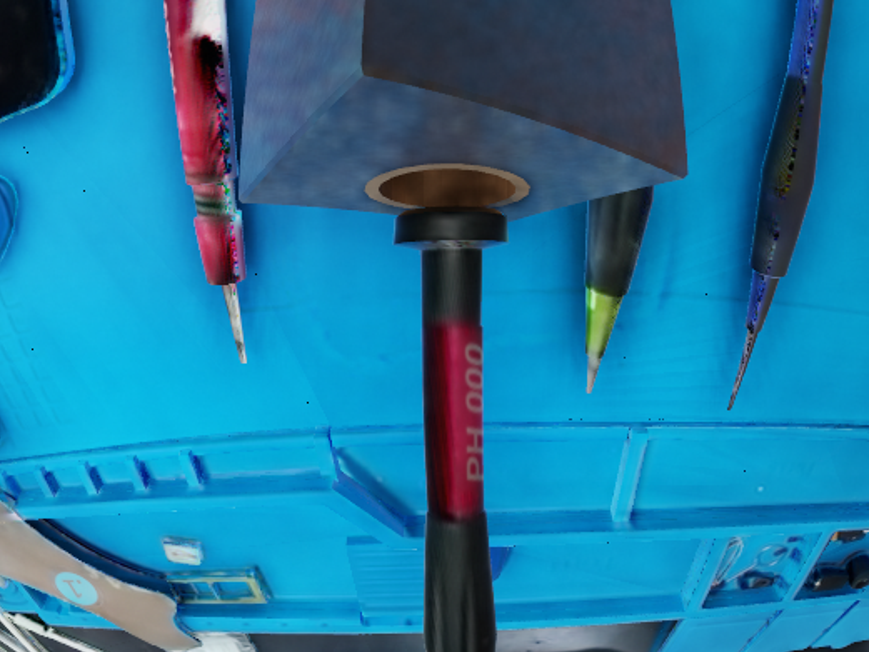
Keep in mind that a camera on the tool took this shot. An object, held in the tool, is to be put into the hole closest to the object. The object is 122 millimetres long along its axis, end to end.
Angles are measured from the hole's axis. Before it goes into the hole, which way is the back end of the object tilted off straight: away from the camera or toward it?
The back end is tilted 9° away from the camera.
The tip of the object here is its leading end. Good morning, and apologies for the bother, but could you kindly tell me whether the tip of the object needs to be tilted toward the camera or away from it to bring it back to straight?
Away
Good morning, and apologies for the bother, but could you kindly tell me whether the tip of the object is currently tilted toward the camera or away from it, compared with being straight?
Toward
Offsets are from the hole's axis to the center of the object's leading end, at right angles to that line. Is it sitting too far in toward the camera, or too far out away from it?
Too far out away from it
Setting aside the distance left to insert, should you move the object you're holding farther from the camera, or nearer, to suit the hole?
Nearer
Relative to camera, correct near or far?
Near
